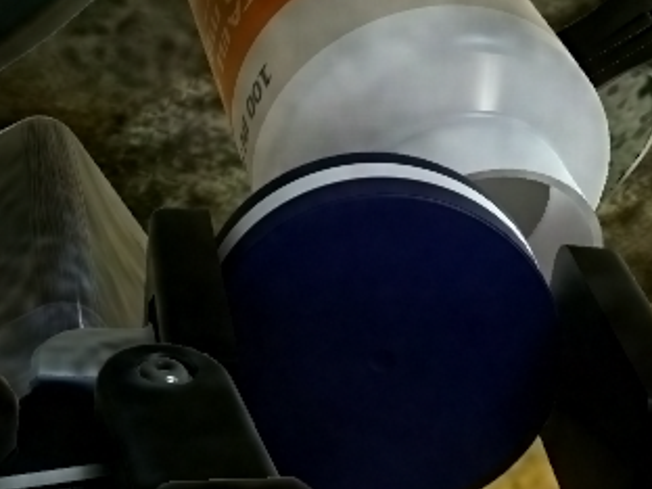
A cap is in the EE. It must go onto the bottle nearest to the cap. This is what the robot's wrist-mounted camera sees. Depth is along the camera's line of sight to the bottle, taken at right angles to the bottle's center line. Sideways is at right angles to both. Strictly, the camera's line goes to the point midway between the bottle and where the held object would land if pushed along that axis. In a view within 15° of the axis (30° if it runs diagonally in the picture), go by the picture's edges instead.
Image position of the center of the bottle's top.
[481, 269]

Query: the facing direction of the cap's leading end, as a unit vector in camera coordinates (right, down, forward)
[0.10, -0.27, 0.96]

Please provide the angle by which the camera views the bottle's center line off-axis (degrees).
43

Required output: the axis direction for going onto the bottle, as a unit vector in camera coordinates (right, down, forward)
[-0.05, -0.52, 0.85]

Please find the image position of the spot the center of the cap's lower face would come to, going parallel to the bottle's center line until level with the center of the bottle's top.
[333, 233]

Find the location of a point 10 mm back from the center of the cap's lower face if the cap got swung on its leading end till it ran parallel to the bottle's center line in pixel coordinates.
[387, 369]

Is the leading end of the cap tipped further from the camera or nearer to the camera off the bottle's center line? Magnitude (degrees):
18 degrees further

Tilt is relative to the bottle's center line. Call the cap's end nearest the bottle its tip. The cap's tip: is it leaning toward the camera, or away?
away

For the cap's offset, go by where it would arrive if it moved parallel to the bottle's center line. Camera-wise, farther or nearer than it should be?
Nearer

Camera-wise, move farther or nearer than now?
Farther
